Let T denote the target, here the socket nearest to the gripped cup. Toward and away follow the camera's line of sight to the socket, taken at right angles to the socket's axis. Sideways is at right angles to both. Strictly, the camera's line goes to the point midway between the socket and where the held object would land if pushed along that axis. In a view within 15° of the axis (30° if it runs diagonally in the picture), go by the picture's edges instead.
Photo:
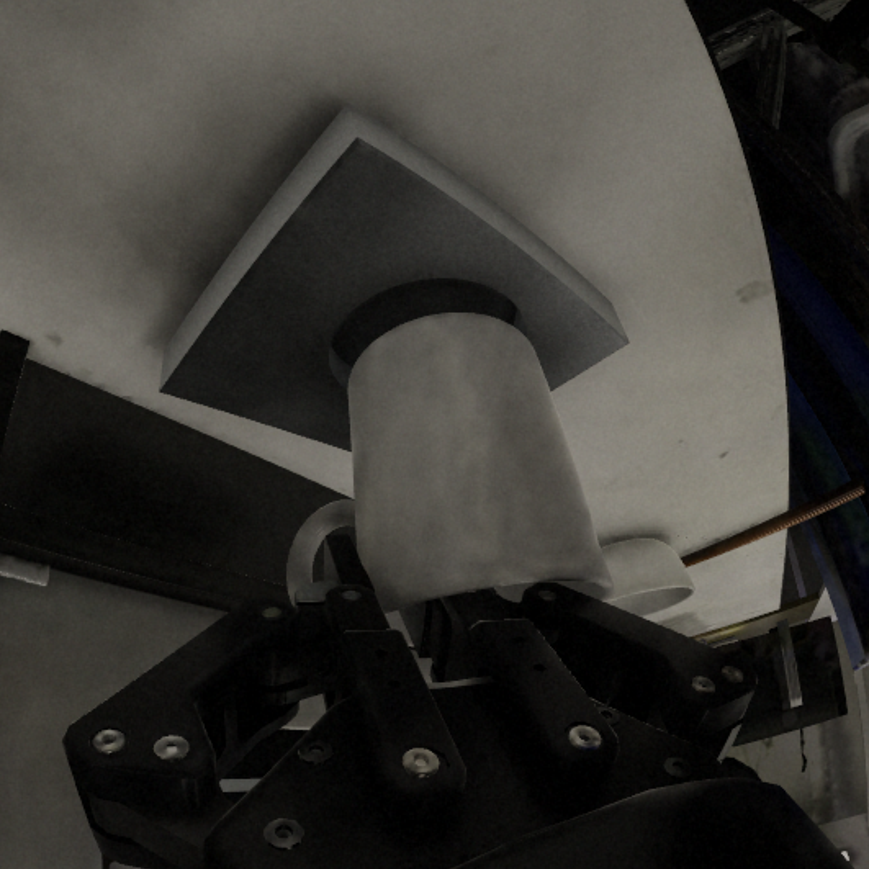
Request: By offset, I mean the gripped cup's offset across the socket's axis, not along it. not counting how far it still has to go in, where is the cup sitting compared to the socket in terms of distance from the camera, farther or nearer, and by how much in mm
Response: farther, 2 mm

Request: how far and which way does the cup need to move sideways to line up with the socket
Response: 3 mm left

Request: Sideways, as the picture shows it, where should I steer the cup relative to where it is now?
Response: Further left

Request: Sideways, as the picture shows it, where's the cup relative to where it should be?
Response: Too far right
